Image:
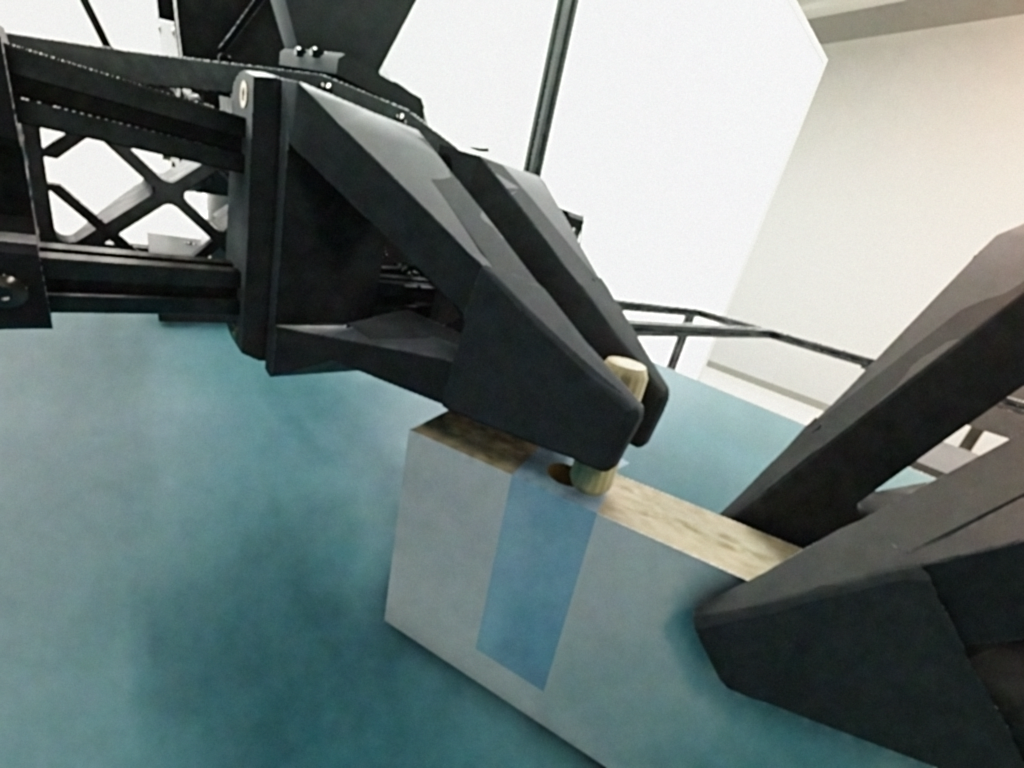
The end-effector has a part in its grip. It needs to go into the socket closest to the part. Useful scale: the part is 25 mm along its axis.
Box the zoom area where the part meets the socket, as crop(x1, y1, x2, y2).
crop(470, 350, 690, 570)
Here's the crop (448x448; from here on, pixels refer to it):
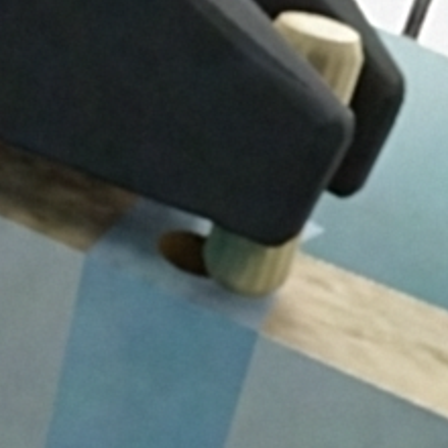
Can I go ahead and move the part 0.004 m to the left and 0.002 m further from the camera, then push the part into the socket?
Yes. It's already straight, so go ahead.
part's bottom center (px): (241, 277)
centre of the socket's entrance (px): (197, 253)
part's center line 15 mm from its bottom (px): (286, 132)
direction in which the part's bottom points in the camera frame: [-0.20, 0.92, 0.33]
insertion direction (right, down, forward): [-0.21, 0.92, 0.34]
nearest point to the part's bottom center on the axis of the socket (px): (198, 250)
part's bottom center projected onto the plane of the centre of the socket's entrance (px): (240, 280)
